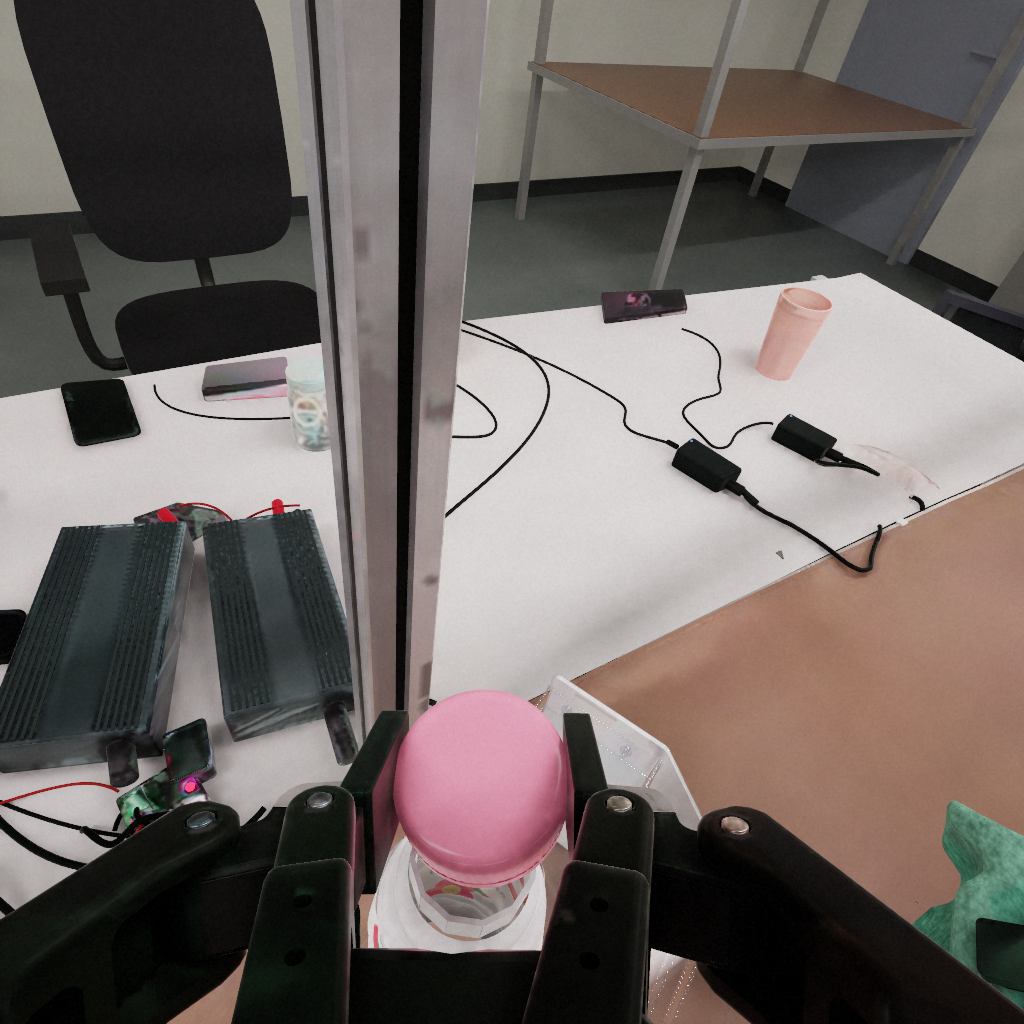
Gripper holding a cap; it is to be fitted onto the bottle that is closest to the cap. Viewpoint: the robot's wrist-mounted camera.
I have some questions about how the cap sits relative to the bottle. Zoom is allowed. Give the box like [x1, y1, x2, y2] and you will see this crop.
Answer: [310, 620, 690, 1000]
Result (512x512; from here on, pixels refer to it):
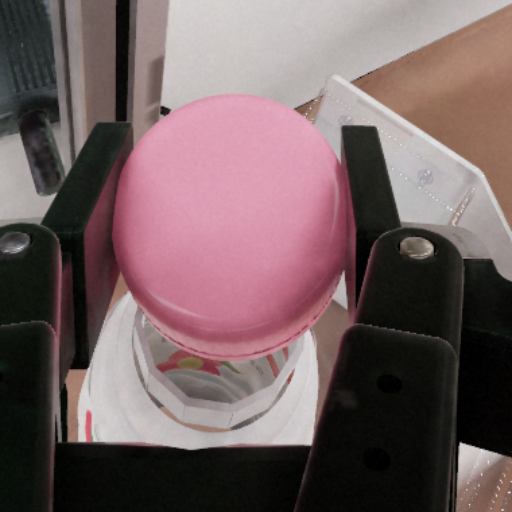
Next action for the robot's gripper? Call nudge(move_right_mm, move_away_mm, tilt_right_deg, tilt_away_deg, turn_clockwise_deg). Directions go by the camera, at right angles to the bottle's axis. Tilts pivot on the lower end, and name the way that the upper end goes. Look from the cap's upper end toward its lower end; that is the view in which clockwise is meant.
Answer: nudge(1.3, -4.1, 7, 7, 0)
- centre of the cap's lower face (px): (234, 232)
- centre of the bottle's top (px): (222, 311)
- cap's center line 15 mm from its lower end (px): (230, 204)
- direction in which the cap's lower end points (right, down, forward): [0.01, 0.64, 0.77]
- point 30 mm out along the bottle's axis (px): (236, 255)
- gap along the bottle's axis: 29 mm
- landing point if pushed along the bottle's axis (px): (221, 288)
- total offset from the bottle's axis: 4 mm
